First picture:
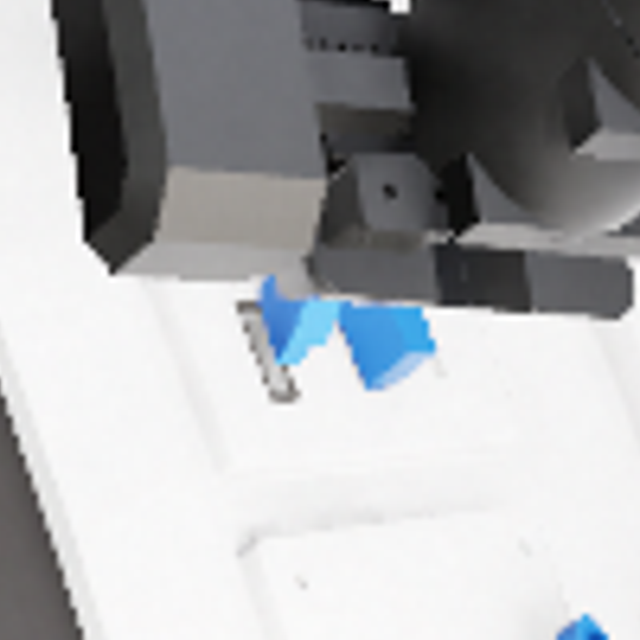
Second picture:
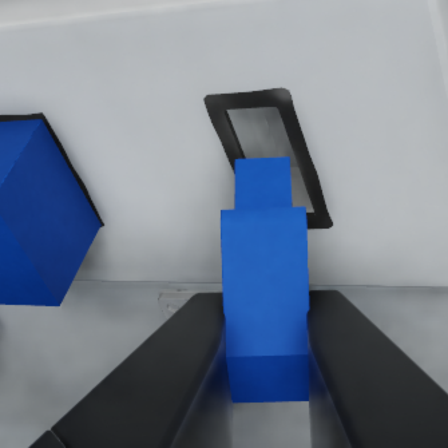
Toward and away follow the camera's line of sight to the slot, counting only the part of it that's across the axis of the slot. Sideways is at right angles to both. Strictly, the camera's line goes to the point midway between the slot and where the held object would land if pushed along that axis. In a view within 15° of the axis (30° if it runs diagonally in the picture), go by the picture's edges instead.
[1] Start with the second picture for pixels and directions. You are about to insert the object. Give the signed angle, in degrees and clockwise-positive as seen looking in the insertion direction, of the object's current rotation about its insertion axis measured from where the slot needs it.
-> +15°
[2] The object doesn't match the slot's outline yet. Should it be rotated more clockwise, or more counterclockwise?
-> It should be rotated more counterclockwise.
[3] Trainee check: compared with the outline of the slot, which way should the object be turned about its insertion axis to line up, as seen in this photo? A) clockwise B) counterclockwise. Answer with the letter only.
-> B
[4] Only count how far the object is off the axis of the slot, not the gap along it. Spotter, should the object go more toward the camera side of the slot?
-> Yes
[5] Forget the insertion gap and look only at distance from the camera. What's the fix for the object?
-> Move it toward the camera.
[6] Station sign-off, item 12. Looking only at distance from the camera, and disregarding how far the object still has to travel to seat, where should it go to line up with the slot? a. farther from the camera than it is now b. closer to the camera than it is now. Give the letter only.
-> b
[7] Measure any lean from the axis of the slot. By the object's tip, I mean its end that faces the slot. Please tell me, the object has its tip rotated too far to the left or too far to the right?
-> Too far to the left.
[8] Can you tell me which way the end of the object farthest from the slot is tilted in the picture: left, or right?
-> Right
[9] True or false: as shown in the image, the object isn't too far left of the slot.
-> True
